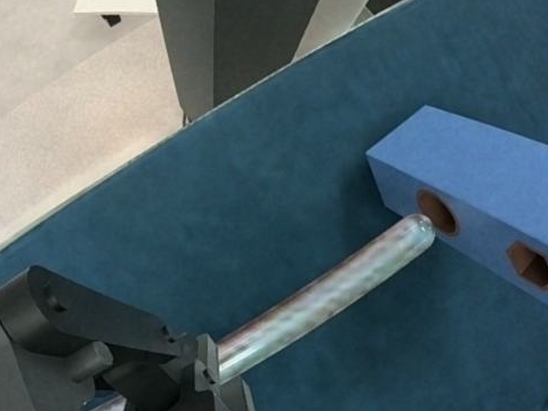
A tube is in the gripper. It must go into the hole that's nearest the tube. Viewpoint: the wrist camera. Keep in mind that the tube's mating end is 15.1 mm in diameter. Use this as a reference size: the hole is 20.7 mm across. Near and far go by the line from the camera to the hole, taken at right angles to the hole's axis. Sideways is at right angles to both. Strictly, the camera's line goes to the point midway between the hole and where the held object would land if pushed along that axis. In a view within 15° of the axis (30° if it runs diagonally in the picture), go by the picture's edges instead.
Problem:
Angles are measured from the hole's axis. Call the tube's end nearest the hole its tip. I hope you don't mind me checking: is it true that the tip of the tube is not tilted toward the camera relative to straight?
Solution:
No
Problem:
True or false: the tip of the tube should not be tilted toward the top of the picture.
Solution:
False
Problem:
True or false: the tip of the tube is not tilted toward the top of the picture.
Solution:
True
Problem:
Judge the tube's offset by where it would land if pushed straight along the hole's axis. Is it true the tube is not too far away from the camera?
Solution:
Yes
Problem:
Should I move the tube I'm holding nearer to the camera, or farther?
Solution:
I should move it farther.
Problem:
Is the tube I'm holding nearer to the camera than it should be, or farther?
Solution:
It's nearer than it should be.
